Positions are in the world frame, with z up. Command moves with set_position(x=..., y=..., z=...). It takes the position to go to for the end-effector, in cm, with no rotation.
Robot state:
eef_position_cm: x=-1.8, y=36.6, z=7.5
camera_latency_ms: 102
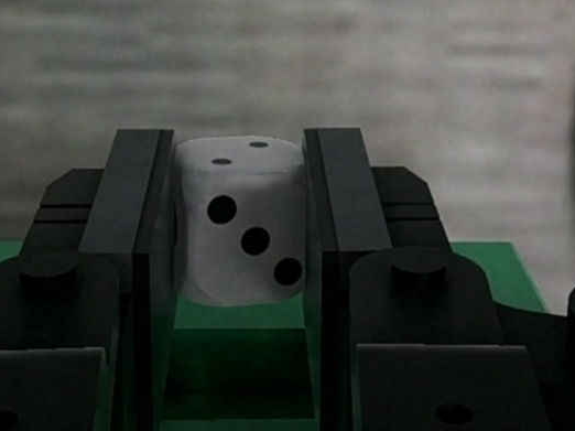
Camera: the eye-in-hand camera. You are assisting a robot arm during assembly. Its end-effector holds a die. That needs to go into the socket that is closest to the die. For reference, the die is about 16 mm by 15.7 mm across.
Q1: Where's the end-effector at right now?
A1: x=-1.8, y=36.6, z=7.5
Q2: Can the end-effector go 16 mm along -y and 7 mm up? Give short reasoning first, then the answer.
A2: Now at x=-1.8, y=36.6, z=7.5
Move by x=0.0, y=-1.6, z=0.7
x: -1.8 + 0.0 = -1.8
y: 36.6 - 1.6 = 35.0
z: 7.5 + 0.7 = 8.2
=> set_position(x=-1.8, y=35.0, z=8.2)
